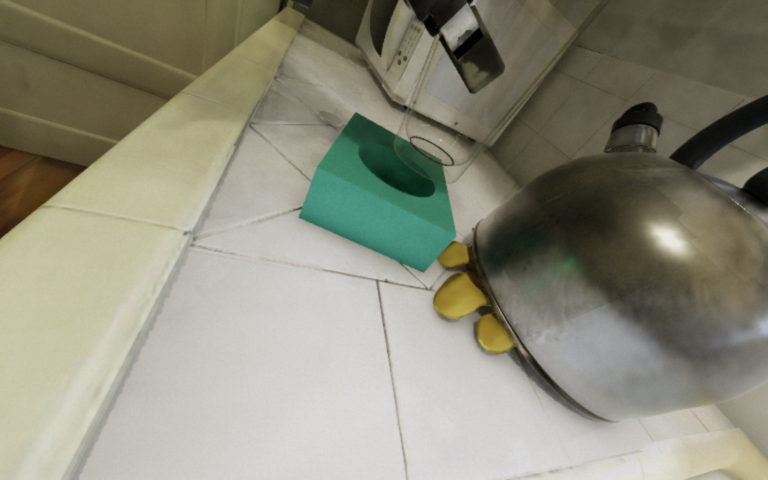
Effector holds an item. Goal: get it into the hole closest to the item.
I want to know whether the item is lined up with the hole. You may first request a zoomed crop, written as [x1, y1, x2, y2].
[270, 0, 570, 300]
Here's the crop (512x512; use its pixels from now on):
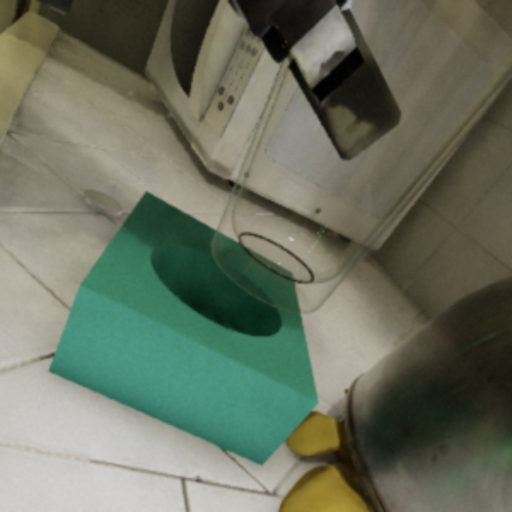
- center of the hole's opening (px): (218,287)
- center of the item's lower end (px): (263,279)
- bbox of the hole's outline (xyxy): [150, 244, 281, 336]
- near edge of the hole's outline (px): (199,314)
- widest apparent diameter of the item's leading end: 119 px
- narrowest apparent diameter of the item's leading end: 39 px
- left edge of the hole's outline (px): (155,247)
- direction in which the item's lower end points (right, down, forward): [-0.43, 0.69, 0.59]
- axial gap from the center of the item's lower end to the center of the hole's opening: 7.9 mm
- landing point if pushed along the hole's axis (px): (255,291)

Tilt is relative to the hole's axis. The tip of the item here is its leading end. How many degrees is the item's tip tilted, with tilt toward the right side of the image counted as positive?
2°

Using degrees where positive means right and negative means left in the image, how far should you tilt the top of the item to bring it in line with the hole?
2°

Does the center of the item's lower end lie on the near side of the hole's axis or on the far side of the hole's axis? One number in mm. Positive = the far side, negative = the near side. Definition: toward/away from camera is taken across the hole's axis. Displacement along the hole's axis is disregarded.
+22.3

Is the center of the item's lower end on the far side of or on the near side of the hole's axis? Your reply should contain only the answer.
far side
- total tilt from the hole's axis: 2 degrees
